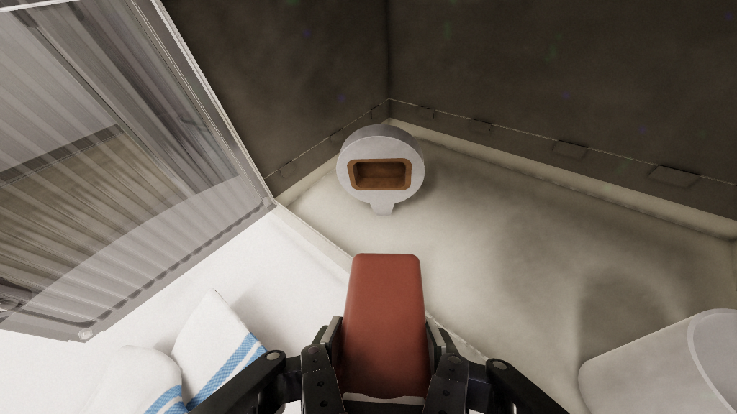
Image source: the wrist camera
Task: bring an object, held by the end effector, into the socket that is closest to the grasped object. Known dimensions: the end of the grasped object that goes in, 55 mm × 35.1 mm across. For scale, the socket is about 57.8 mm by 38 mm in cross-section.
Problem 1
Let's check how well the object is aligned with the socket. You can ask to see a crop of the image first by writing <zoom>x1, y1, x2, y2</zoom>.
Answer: <zoom>280, 74, 620, 414</zoom>
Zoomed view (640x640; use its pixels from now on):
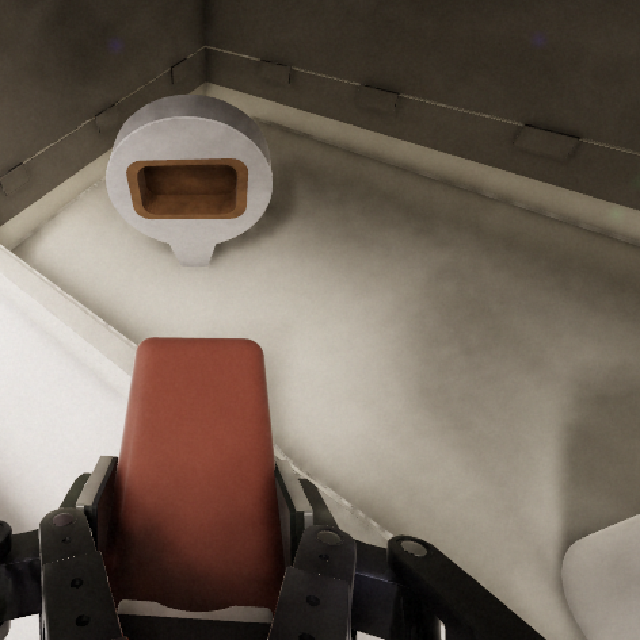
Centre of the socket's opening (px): [187, 191]
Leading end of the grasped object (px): [199, 353]
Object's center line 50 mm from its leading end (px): [196, 469]
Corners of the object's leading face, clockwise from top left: [143, 334], [255, 335], [252, 371], [150, 369]
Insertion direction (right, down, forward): [0.10, -0.74, 0.66]
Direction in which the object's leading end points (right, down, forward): [0.08, -0.68, 0.73]
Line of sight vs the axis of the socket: 41°
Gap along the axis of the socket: 9.99 cm
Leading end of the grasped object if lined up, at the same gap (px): [171, 339]
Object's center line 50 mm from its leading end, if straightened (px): [193, 473]
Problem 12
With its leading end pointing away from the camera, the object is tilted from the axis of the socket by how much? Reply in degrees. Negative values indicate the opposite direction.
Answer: 6
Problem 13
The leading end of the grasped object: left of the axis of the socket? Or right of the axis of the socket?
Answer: Right
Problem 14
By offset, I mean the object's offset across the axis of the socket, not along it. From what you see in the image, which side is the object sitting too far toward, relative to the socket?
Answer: The right
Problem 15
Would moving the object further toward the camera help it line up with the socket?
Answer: Yes
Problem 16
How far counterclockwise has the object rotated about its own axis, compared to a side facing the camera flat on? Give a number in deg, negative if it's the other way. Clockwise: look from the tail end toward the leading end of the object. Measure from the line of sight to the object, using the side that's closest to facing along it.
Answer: 3
